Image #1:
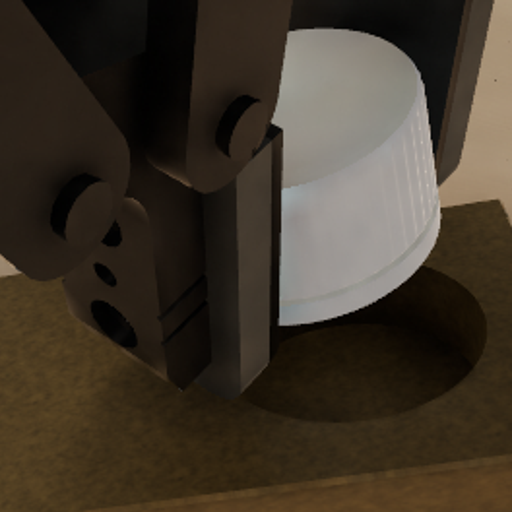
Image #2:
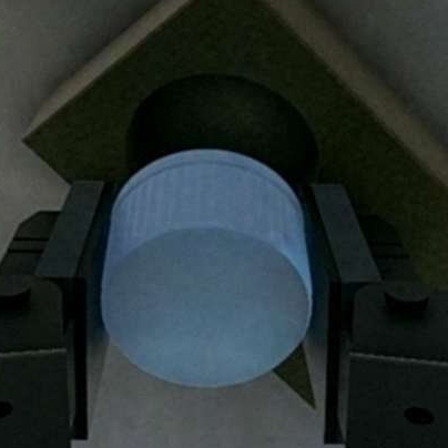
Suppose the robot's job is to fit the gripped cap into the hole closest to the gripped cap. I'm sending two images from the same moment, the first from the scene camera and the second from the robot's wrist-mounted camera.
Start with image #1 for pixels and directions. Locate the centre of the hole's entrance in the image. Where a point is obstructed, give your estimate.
[346, 333]
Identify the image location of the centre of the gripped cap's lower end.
[306, 234]
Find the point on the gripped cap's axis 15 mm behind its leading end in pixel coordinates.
[282, 126]
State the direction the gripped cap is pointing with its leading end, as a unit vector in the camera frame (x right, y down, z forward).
[0.27, 0.64, 0.72]
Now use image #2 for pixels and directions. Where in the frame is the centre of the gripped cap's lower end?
[206, 230]
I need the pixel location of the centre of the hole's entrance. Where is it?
[220, 159]
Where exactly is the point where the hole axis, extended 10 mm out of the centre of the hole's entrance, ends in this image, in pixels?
[211, 195]
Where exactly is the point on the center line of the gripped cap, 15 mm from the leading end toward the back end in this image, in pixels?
[206, 297]
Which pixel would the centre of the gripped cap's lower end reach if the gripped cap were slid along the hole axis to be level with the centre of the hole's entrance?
[217, 185]
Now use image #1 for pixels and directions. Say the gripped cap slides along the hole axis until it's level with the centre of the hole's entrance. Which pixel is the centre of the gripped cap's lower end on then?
[314, 318]
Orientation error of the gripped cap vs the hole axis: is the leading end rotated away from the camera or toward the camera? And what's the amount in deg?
Away, 6°
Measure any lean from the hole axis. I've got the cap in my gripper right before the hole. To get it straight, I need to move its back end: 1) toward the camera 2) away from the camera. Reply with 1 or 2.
2
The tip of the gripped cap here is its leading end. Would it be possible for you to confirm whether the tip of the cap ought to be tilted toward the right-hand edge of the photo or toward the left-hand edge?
It ought to be tilted toward the left-hand edge.
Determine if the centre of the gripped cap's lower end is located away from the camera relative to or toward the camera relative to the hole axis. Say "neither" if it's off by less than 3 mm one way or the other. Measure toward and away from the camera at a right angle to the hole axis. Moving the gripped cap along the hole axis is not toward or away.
Away
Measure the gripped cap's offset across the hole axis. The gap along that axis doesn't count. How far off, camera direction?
3.7 mm too far from the camera.
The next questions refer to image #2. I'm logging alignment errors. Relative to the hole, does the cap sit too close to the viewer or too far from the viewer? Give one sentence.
It sits too far from the viewer.
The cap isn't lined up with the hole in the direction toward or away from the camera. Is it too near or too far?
Too far
